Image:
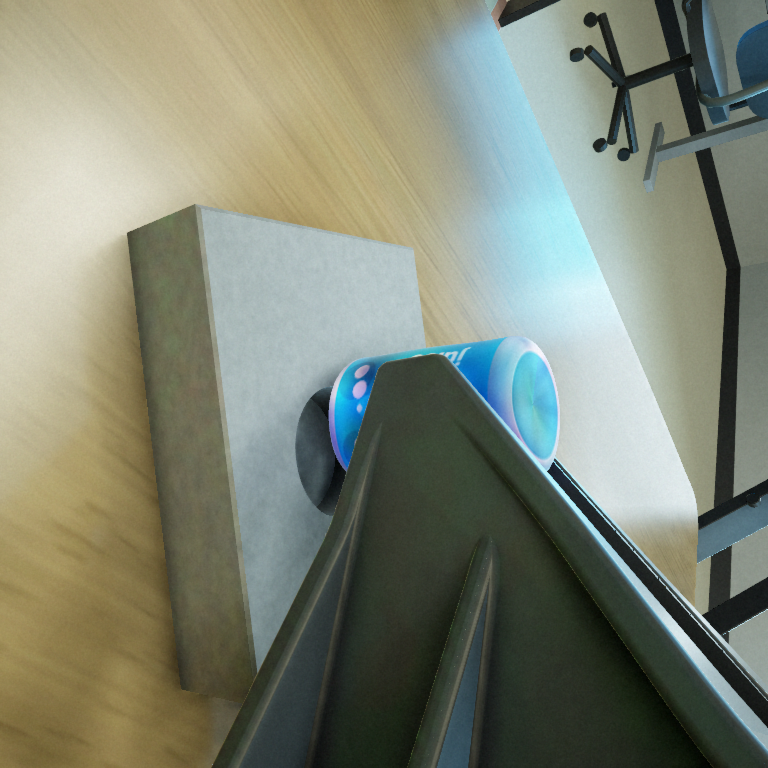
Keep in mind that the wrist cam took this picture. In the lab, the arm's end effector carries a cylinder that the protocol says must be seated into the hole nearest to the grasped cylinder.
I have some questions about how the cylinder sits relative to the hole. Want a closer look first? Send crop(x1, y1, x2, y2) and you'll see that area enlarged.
crop(250, 180, 700, 630)
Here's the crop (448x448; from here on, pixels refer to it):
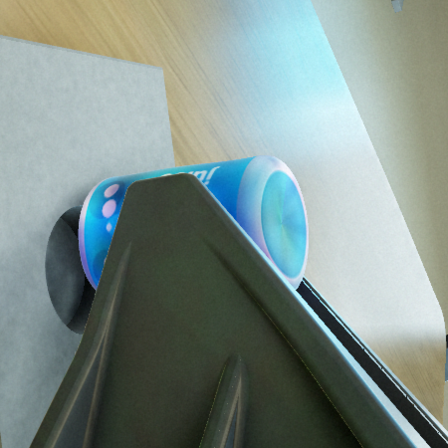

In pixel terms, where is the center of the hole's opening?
(88, 269)

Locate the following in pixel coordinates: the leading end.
(108, 240)

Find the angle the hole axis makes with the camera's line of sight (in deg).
50

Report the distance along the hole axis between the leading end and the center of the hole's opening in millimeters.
3.3 mm

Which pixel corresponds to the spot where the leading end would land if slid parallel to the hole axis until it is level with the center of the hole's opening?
(94, 241)

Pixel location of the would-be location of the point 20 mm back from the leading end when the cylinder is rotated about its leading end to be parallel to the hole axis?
(202, 229)

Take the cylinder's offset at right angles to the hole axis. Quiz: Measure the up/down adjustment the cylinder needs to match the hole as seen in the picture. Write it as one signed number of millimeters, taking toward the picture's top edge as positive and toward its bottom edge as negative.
-5.0 mm

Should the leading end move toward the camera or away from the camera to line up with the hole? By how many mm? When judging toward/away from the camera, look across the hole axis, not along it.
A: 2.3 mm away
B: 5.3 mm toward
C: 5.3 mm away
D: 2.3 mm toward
D

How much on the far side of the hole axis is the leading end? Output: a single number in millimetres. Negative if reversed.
2.3

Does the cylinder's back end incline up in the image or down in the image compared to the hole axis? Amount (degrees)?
1 deg down
